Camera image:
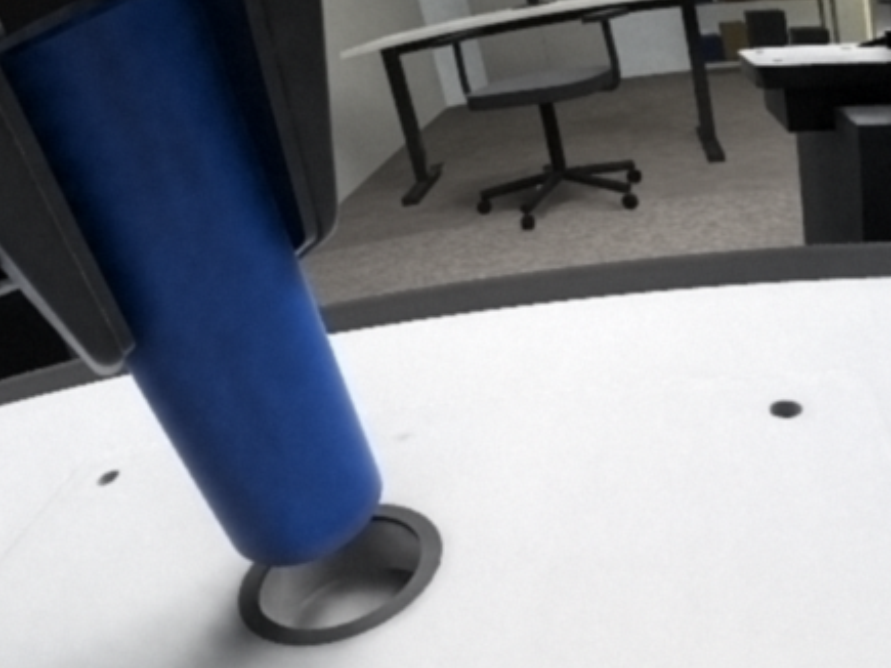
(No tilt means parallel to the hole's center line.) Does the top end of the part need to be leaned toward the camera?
No

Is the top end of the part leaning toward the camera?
Yes

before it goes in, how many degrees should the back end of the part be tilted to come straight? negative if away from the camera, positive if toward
-11°

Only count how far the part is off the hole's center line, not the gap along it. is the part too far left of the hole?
yes

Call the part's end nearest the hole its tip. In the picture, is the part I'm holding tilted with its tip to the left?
No

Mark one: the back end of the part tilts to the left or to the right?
left

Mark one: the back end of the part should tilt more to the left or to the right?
right

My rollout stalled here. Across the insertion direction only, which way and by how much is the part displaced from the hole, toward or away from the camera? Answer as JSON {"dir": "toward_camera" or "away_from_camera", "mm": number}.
{"dir": "away_from_camera", "mm": 2.2}

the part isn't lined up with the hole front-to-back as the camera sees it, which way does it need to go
forward, toward the camera

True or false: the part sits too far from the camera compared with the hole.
True
